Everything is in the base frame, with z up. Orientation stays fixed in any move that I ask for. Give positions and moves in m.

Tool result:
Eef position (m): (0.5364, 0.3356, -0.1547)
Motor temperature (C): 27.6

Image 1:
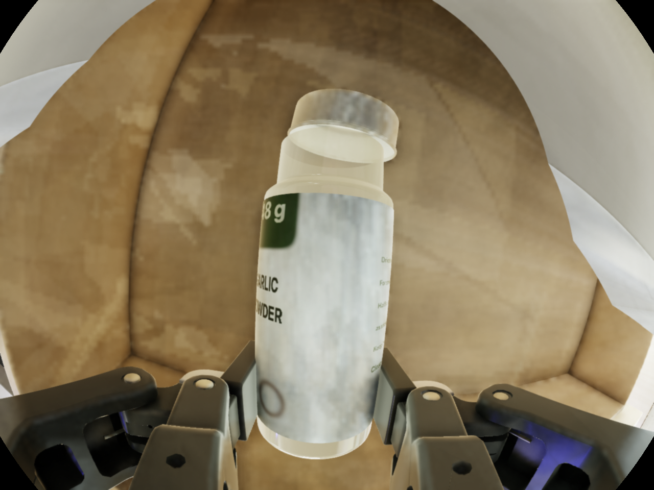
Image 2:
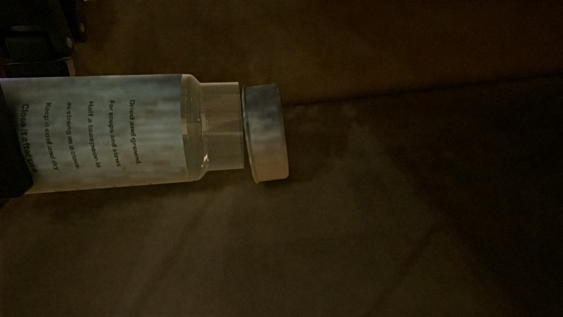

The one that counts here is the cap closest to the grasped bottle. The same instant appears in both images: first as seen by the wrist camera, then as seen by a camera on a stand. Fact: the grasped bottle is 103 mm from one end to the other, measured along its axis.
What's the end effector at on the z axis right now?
-0.1547 m
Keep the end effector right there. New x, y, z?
(0.5364, 0.3356, -0.1547)
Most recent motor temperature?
27.6 C
